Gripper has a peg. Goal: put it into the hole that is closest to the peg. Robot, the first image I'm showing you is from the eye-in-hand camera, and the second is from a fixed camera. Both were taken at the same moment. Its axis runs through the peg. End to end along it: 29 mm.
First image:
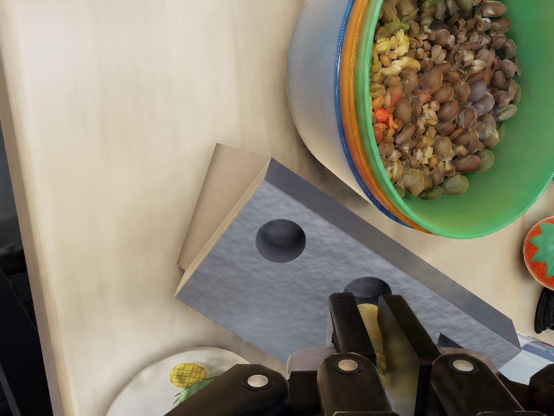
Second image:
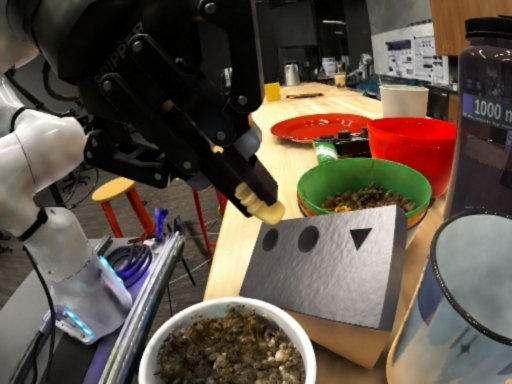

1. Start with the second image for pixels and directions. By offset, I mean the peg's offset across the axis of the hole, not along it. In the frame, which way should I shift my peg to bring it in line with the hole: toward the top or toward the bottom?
bottom

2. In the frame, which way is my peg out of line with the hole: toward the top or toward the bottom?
top

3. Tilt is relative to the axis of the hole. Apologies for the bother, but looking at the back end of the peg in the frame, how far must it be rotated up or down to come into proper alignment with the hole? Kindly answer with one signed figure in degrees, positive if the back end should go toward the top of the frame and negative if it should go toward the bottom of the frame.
-3°

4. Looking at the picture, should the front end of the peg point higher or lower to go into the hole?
higher

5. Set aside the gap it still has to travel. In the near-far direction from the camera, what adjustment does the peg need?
Move it nearer the camera.

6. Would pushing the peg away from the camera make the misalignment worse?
Yes
